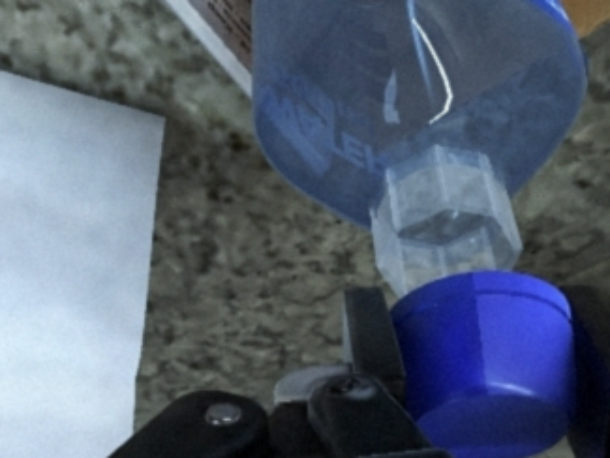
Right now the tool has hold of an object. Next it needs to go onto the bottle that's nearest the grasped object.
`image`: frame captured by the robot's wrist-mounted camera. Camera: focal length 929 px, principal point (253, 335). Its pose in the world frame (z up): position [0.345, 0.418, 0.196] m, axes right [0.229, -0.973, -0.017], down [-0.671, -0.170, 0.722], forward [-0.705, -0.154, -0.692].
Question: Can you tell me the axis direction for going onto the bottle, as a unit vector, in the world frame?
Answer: [0.00, 0.00, -1.00]
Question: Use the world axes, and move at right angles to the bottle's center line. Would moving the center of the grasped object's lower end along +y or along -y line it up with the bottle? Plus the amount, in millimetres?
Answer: 3.2 mm +y
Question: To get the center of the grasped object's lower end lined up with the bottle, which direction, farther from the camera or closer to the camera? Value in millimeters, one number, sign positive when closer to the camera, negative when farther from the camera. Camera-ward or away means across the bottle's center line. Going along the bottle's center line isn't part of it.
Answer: +2.7
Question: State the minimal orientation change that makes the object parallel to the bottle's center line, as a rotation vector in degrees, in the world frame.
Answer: [-2, 11, 0]
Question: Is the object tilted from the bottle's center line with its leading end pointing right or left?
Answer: right
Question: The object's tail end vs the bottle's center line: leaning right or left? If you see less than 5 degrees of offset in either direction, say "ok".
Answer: ok
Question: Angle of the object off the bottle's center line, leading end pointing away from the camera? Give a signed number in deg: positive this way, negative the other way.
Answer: -11
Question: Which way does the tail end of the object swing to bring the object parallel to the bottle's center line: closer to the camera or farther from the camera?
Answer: closer
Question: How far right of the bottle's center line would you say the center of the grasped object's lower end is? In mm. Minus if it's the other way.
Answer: +2.1
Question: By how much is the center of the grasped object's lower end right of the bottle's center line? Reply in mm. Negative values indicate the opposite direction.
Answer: +2.1
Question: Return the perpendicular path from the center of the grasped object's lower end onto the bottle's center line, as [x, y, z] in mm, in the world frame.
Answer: [1.3, 3.2, 0.0]
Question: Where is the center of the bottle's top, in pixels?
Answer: (449, 258)
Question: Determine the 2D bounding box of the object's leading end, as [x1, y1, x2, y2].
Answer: [382, 265, 568, 367]
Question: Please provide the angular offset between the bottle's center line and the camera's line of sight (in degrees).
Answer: 43
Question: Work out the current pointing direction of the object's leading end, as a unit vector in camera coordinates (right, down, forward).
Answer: [0.02, -0.84, 0.54]
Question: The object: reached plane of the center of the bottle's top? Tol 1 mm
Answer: no
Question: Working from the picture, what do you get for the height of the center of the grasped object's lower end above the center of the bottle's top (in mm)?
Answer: 14.0
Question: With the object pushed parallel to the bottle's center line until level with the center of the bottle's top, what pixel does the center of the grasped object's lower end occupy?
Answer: (462, 266)
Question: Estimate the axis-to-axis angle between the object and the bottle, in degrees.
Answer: 11
